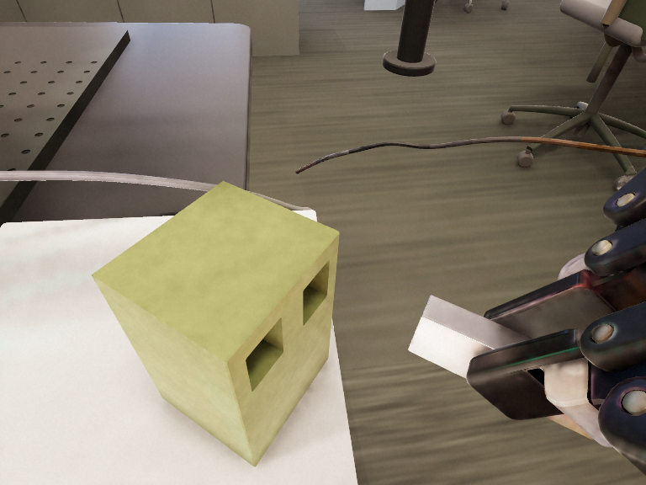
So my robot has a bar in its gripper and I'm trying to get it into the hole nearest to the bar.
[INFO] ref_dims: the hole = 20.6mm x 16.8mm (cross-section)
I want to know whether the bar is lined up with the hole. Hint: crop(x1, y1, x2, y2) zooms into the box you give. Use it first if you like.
crop(250, 120, 550, 420)
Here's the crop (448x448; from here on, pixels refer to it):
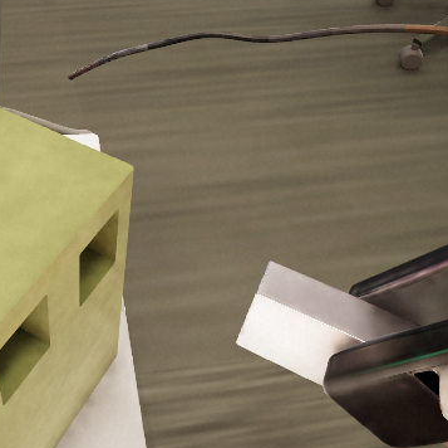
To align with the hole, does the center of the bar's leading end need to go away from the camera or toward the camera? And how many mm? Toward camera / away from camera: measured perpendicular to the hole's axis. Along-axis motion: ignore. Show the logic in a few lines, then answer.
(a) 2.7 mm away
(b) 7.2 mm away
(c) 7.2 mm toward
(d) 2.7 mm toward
Leading end at (251,301), hole at (99,258)
Gap along the axis ≈ 35.1 mm
Pushed straight in, it lands at (119,236)
Its miss has a component of 9.1 px away from the camera
Scale that way ≈ 1.26 px/mm
Offset = 9.1 / 1.26 = 7.2 mm
=> c
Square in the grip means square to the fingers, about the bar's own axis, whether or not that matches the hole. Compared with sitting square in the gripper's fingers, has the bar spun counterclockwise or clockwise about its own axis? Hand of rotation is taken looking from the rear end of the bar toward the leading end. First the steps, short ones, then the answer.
Across its leading end, its midline runs from (241,326) to (263,275)
Square in the fingers, that would run from (243,321) to (261,280)
So it's rolled about 11° clockwise
=> clockwise
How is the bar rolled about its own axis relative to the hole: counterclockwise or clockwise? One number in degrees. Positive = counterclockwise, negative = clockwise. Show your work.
Across its leading end, its midline runs from (241,326) to (263,275)
Matched to the hole, that would run from (243,321) to (260,280)
So it's rolled about 11° clockwise
=> -11
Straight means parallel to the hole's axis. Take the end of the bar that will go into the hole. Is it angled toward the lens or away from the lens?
Toward the lens
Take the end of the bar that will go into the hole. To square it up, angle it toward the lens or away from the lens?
Away from the lens
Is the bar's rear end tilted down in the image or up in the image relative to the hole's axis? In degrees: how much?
up, 2°
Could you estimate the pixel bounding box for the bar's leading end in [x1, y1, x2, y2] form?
[233, 259, 270, 344]
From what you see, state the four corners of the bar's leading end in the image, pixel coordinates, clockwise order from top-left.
(270,259), (249,308), (233,344), (255,293)
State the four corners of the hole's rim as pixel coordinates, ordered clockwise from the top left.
(119,206), (115,261), (79,308), (79,254)
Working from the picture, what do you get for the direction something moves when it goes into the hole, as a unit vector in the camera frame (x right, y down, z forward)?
[-0.85, -0.39, 0.35]
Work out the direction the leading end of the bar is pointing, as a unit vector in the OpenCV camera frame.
[-0.88, -0.38, 0.30]
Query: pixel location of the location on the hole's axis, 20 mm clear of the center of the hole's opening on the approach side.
(174,297)
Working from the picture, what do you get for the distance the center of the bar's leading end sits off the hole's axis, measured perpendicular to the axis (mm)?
10.0 mm
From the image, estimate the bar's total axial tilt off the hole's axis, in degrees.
4°
